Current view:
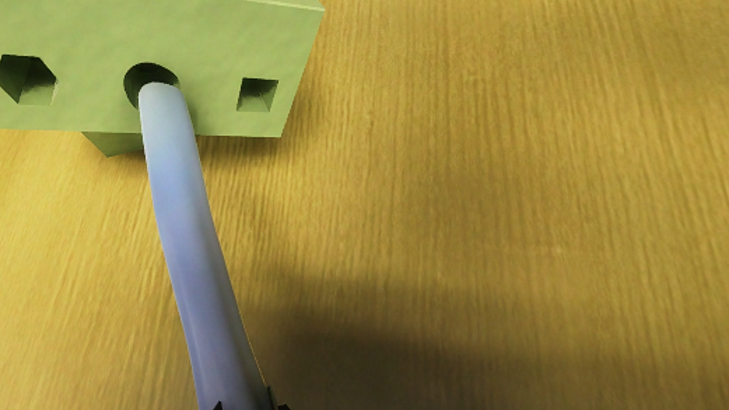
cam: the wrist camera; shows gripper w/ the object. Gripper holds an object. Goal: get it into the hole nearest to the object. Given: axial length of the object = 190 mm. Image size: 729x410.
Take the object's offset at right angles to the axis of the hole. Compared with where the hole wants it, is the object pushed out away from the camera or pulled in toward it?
Pushed out
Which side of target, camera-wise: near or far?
Far.
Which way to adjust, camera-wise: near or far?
Near.
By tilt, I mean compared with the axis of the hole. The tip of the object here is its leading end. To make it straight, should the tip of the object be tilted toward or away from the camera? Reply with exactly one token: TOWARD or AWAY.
AWAY
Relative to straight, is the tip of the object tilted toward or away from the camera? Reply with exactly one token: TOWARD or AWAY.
TOWARD
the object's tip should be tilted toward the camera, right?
no
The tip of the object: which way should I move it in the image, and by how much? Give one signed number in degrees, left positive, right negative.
-4.4°
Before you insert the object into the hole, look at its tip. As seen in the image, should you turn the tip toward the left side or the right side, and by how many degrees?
The right side, 4.4 degrees
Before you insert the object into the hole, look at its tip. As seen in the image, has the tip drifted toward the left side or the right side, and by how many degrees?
The left side, 4.4 degrees
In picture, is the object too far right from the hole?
Yes
